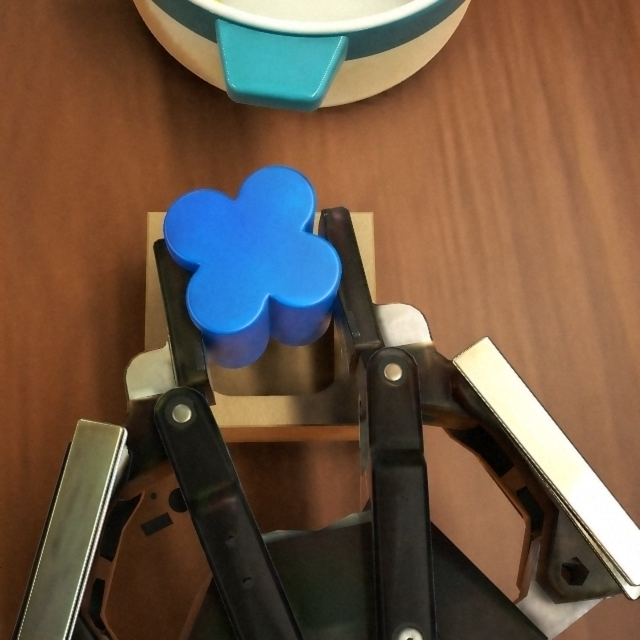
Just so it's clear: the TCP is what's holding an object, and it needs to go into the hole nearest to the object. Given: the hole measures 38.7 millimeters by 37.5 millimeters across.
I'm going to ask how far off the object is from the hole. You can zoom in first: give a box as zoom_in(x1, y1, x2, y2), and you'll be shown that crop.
zoom_in(20, 160, 390, 530)
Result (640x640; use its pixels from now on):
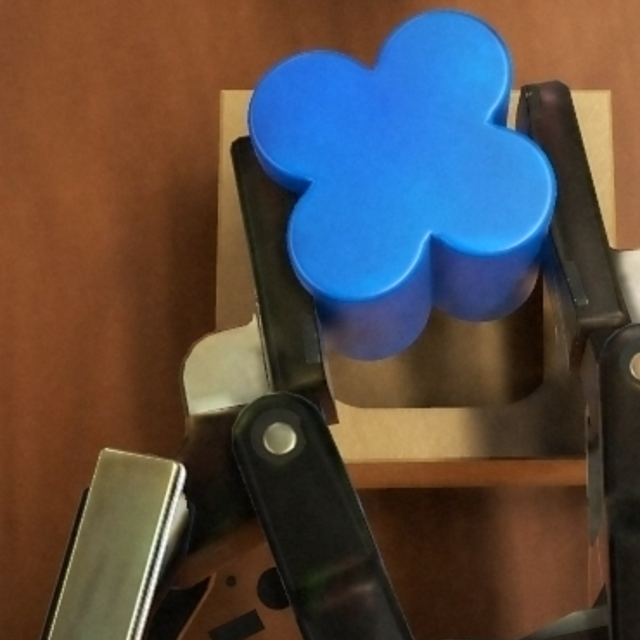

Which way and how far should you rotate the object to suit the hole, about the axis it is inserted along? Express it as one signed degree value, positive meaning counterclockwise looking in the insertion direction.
-19°

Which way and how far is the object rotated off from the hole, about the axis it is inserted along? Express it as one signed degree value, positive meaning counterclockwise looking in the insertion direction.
+19°

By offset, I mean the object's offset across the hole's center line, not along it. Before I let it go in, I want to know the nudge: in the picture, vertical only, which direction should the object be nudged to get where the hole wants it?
Down

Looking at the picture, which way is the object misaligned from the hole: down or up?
Up

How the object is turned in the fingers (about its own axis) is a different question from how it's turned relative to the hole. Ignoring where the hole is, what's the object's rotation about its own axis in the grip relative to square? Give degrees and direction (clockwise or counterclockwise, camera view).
8° counterclockwise

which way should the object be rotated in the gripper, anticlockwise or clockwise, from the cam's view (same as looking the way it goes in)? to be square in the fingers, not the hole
clockwise

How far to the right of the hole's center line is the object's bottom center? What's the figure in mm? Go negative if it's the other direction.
-3.9

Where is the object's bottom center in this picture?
(407, 234)

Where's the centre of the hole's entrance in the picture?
(431, 288)

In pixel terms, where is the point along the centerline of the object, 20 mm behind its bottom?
(404, 196)

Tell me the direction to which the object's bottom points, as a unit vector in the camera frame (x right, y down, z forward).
[-0.05, 0.24, 0.97]

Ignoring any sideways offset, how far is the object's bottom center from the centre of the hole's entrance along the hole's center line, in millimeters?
Hard to tell from nearly end-on: probably 0 to 8 mm. A side view would help.

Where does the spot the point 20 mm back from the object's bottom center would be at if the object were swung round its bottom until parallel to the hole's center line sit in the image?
(405, 198)

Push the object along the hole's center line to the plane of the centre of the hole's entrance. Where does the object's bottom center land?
(407, 240)

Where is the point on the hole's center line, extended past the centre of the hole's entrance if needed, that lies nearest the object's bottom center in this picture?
(432, 282)
